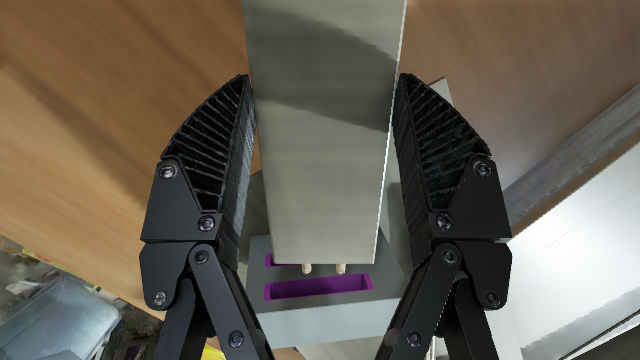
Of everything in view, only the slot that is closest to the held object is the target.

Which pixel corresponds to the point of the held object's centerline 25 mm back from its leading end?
(323, 242)
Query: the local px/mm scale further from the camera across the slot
1.1
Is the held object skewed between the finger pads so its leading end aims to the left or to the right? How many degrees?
0°
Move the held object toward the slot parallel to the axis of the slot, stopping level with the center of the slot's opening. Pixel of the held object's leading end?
(323, 285)
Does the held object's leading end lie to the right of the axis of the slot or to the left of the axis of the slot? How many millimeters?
3.3 mm right
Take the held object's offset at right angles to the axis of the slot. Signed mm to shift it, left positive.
3.3 mm
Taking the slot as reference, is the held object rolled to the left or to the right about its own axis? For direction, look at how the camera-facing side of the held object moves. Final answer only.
Left
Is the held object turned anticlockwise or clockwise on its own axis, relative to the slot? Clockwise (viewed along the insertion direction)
Clockwise
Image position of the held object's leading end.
(323, 270)
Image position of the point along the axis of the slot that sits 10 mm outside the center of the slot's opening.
(318, 274)
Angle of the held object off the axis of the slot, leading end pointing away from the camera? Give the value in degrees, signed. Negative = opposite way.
6
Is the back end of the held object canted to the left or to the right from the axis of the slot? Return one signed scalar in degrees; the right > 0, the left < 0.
0
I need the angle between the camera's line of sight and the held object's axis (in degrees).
41
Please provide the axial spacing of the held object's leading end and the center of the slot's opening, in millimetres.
13.4
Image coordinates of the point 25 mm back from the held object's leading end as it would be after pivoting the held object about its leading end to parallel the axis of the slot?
(323, 239)
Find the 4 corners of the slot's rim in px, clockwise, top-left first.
(270, 283), (363, 273), (368, 289), (269, 299)
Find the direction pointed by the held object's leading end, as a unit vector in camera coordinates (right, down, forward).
[0.01, 0.84, 0.55]
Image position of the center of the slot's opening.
(318, 286)
